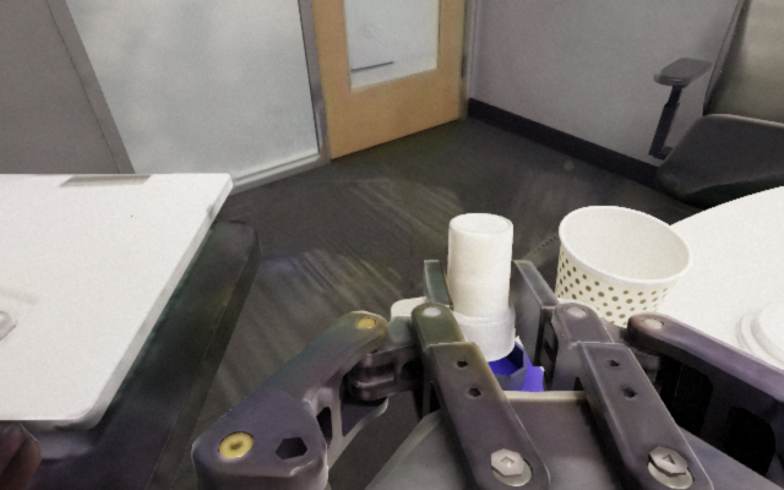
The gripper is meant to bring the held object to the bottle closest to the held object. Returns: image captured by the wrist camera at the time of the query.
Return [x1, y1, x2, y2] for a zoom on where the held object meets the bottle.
[290, 160, 610, 480]
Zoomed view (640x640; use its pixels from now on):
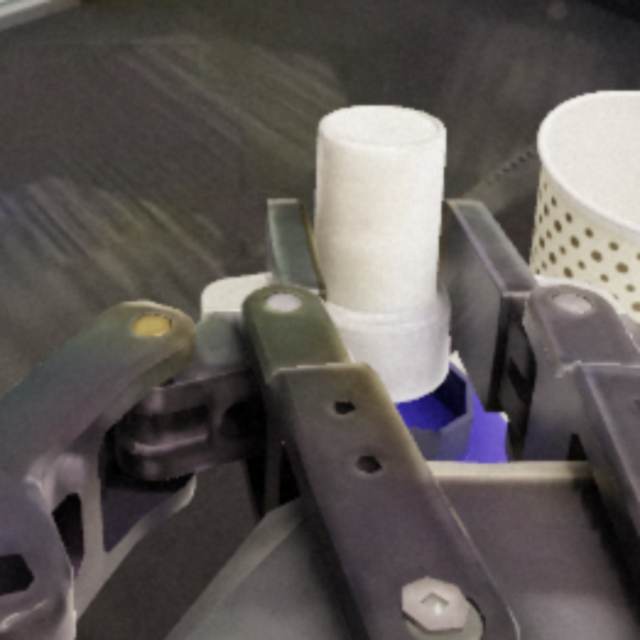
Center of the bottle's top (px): (419, 390)
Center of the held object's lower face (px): (369, 358)
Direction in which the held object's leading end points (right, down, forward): [0.02, 0.92, 0.38]
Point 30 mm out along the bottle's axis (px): (437, 283)
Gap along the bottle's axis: 15.9 mm
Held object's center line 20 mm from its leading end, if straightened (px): (378, 280)

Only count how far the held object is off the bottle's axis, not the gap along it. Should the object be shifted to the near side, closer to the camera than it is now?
No

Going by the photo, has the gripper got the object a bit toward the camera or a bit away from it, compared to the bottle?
A bit toward the camera, 8.3 mm.

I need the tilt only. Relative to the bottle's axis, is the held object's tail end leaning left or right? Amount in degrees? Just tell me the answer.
3 degrees left

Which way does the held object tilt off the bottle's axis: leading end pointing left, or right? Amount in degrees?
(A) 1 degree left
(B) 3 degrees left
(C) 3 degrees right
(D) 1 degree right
C

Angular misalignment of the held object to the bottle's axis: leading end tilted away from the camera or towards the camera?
Towards

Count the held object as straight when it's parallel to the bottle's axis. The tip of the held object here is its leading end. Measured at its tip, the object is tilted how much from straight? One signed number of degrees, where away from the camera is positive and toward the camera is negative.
-13°
